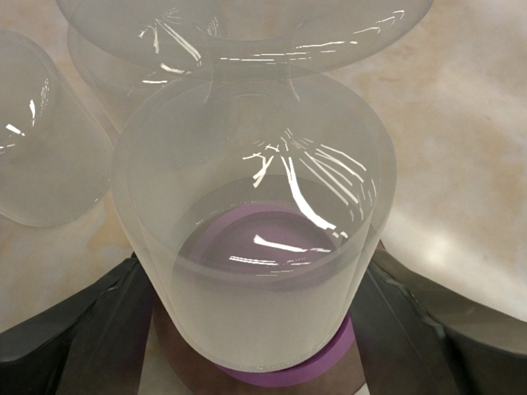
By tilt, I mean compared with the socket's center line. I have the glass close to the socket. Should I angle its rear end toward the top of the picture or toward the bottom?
Bottom
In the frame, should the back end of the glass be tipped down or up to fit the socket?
down
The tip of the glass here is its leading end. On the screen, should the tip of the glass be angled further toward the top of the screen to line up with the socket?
Yes
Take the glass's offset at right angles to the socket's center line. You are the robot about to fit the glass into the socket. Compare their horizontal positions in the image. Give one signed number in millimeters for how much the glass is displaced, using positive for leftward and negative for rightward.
+7 mm
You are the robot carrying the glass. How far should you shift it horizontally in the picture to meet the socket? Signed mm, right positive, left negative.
+7 mm
